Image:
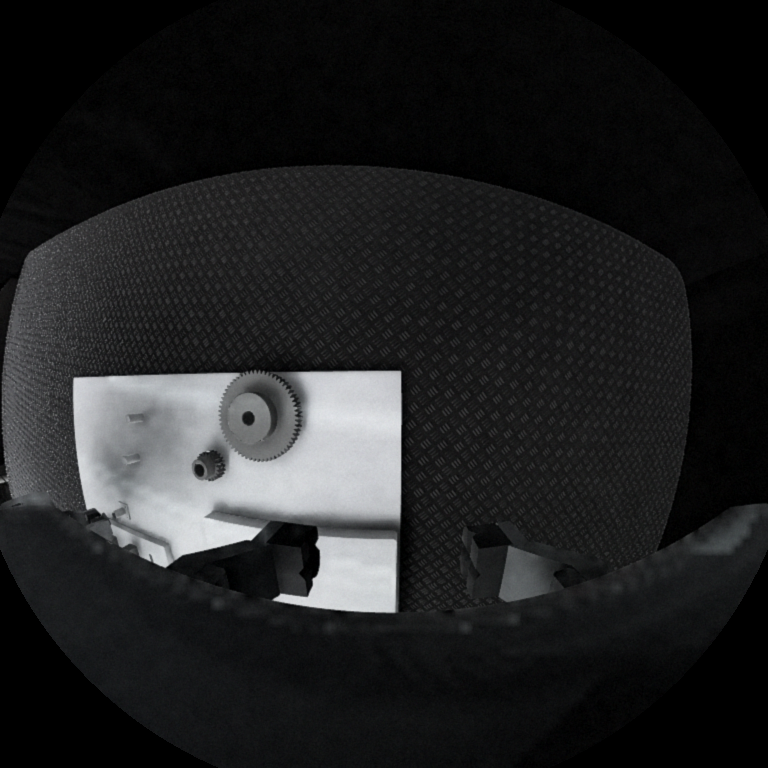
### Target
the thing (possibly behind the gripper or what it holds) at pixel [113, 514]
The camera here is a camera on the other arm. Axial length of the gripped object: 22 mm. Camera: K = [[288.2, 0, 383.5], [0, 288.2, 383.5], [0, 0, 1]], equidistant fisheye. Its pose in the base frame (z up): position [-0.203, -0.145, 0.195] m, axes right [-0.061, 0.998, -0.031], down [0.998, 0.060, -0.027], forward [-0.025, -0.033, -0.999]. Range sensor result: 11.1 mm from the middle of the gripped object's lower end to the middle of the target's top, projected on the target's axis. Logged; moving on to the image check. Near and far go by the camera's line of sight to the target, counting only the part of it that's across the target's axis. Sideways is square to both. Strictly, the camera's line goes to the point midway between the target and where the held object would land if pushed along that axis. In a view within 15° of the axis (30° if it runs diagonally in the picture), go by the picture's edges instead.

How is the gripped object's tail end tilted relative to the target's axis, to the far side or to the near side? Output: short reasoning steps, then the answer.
If it were straight, the gripped object would be seen about 62° from end-on
It's seen about 81° from end-on
Its tail end leans 81 - 62 = 19° to the far side, so its leading end points to the near side
Answer: far side
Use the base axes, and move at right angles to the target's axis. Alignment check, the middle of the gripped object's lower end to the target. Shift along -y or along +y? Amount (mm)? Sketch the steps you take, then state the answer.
Move toward the bottom of the picture ≈ -0.9 mm, along [0.88, 0.47, 0.00]
Move to the far side ≈ 1.6 mm, along [0.47, -0.88, 0.00]
y: -0.9 × 0.47 + 1.6 × -0.88 = -1.8 mm
Answer: -y, 1.8 mm
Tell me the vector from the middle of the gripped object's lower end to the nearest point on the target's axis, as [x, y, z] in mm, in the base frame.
[-0.1, -1.9, 0.0]
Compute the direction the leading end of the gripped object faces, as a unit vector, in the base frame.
[-0.26, 0.22, -0.94]
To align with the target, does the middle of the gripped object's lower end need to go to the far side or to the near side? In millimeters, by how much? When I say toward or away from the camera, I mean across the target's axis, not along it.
Can't tell exactly from this view: probably between 7.0 mm to the near side and 4.0 mm to the far side. I'd look again from closer, or from another side.
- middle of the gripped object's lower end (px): (107, 518)
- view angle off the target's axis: 61 degrees
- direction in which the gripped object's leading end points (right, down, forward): [0.26, -0.22, 0.94]
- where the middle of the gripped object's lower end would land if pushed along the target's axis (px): (114, 515)
